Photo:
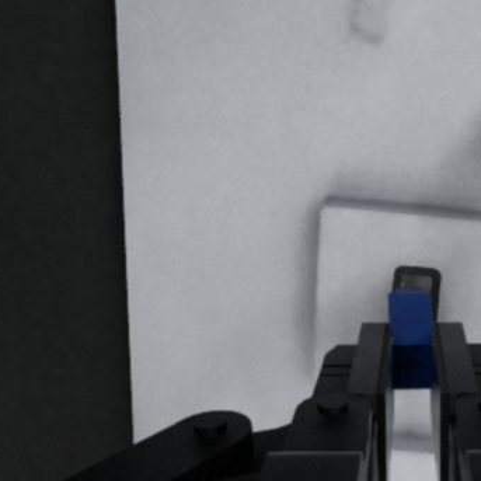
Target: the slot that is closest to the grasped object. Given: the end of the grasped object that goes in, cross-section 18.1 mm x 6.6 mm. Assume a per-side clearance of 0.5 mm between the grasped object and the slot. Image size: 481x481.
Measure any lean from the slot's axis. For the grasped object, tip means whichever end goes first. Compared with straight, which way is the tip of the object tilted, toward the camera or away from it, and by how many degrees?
Away from the camera, 4°

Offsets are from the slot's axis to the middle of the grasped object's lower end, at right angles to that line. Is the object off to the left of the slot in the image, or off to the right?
It's off to the left.

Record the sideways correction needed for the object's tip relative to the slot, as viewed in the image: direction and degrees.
Right, 3°

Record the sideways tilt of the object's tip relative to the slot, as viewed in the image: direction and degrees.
Left, 3°

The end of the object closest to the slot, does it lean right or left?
It leans left.

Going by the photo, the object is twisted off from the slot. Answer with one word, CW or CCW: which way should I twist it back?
CW

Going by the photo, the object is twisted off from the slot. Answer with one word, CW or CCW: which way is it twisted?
CCW
